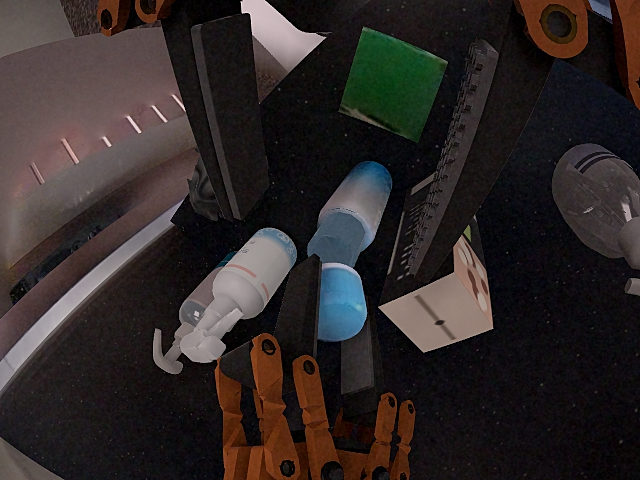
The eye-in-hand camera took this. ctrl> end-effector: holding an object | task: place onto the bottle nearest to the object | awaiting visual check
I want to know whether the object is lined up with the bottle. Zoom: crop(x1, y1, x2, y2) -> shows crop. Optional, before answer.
crop(270, 210, 420, 360)
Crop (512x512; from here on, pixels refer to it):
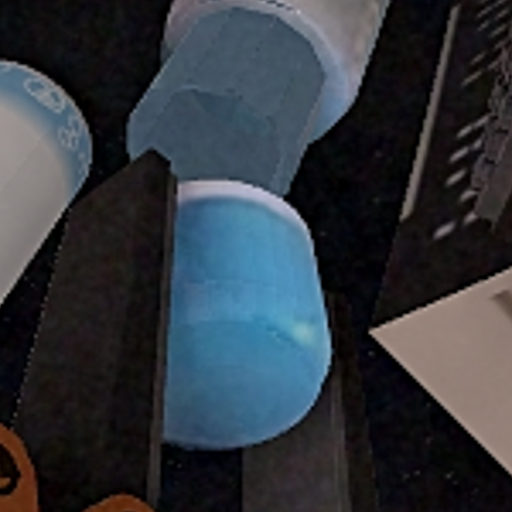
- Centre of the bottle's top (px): (206, 156)
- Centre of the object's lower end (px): (207, 263)
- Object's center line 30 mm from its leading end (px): (217, 389)
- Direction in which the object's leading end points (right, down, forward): [-0.02, -0.55, 0.83]
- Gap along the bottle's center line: 15 mm
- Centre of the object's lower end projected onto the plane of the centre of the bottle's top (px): (233, 210)
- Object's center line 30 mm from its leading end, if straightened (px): (148, 384)
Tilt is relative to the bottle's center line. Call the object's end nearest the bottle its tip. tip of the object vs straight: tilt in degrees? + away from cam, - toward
+9.3°
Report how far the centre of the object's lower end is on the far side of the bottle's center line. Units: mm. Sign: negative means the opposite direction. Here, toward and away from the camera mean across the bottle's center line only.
9
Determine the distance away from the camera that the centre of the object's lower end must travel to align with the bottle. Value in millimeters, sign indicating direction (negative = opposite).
-9
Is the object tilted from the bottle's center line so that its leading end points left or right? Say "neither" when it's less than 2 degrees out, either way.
Left
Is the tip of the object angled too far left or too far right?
Too far left
